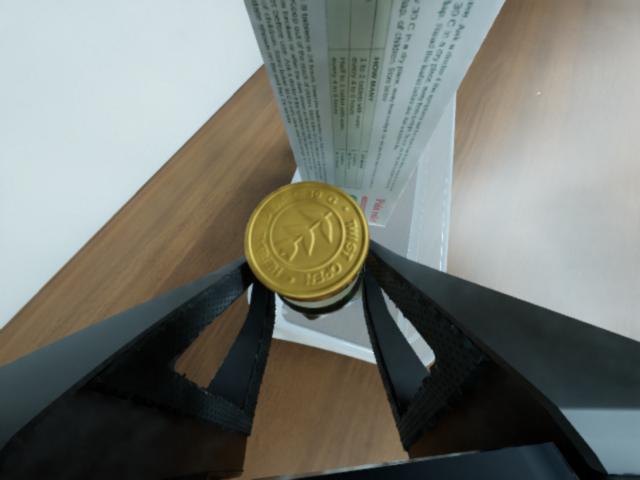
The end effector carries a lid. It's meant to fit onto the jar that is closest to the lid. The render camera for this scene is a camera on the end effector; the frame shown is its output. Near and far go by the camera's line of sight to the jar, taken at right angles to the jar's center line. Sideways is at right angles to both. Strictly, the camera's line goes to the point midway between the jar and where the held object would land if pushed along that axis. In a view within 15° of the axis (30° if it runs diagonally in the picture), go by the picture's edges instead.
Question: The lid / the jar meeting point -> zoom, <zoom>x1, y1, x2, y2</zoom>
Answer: <zoom>220, 180, 420, 380</zoom>
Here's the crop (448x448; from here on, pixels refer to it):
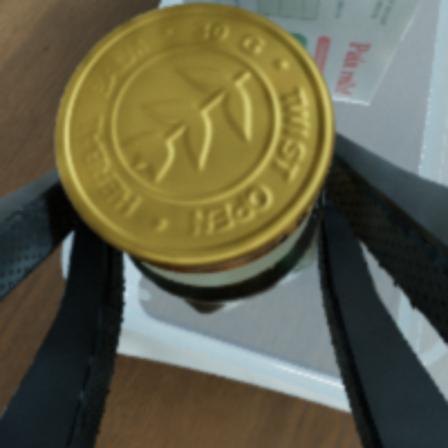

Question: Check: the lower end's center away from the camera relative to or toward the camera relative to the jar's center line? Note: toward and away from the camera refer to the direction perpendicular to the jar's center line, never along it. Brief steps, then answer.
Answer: Lower end at (200, 141), jar at (209, 174)
Gap along the axis ≈ 5.0 mm
Pushed straight on, it lands at (204, 152)
Its miss has a component of 22.3 px away from the camera
Scale that way ≈ 5.57 px/mm
Offset = 22.3 / 5.57 = 4.0 mm
So: away

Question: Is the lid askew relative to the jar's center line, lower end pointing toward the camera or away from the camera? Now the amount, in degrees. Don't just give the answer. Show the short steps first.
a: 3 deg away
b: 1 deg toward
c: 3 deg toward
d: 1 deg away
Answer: If it were straight, the lid would be seen about 23° from end-on
It's seen about 20° from end-on
Its back end leans 23 - 20 = 3° toward the camera, so its lower end points away from the camera
So: a

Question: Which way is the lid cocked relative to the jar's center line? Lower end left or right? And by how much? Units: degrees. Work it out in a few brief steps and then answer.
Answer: Lower end at (200, 141)
10 mm back along its center line: (192, 118)
If it were straight, that would be at (189, 116)
The difference has a component of 1.4 px right
At about 7.23 px/mm, that's 1.4 / 7.23 = 0.2 mm
Its back end leans asin(0.2 / 10) = 1° that way, so its lower end points left
So: left, 1 deg
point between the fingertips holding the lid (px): (211, 149)
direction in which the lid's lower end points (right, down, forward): [0.06, 0.34, 0.94]
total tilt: 3 deg
